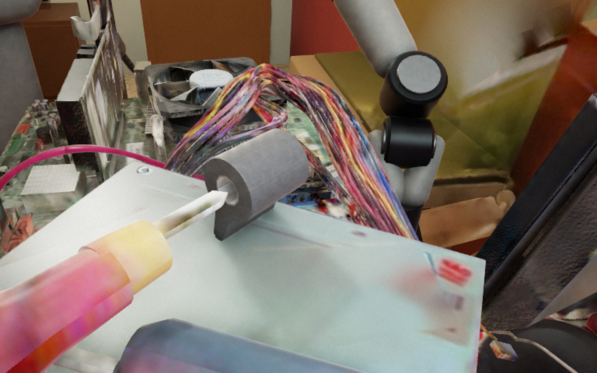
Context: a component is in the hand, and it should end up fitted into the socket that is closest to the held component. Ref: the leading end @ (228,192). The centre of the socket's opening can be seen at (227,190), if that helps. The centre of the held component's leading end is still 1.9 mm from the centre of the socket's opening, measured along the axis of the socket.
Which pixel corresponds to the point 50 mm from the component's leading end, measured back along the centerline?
(76,279)

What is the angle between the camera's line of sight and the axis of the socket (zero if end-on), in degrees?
58 degrees

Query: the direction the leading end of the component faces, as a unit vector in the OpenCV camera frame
[0.57, -0.38, 0.73]

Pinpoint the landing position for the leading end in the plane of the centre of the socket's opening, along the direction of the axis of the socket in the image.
(232,189)

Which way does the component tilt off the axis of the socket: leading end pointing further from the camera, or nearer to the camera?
further

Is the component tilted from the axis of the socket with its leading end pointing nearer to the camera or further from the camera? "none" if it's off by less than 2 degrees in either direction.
further

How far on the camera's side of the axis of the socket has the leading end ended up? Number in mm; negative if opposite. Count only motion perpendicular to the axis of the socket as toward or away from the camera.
3.1
